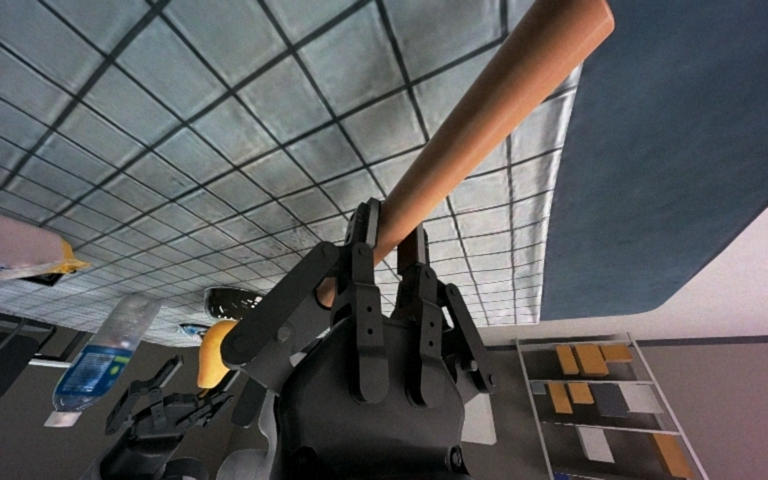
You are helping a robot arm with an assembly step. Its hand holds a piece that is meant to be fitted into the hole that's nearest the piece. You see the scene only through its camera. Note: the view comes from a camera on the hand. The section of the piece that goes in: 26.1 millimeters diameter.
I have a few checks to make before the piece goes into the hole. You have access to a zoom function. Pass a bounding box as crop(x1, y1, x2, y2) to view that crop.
crop(290, 260, 390, 360)
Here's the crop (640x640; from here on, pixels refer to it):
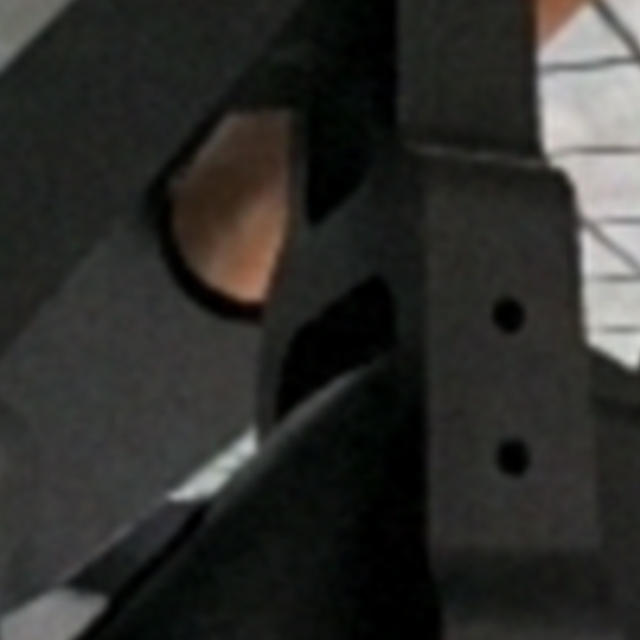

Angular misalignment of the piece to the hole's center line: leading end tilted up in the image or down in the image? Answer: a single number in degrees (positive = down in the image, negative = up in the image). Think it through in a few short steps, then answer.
Leading end at x=252, y=221
10 mm back along its center line: x=274, y=196
If it were straight, that would be at x=274, y=201
The difference has a component of 5.6 px up in the image
At about 6.27 px/mm, that's 5.6 / 6.27 = 0.9 mm
Its back end leans asin(0.9 / 10) = 5° that way, so its leading end points down in the image
=> 5

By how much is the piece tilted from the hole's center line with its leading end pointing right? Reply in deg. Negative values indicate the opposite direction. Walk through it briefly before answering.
Leading end at x=252, y=221
10 mm back along its center line: x=274, y=196
If it were straight, that would be at x=274, y=201
The difference has a component of 0.0 px right
At about 6.34 px/mm, that's 0.0 / 6.34 = 0.0 mm
Its back end leans asin(0.0 / 10) = 0° that way
=> 0

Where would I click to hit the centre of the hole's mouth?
x=250, y=229

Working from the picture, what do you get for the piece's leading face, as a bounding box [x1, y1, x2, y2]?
[171, 145, 329, 301]

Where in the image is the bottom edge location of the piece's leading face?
x=243, y=300

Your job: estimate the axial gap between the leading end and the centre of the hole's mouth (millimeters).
3.0 mm

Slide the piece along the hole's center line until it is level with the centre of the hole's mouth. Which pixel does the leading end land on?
x=246, y=227
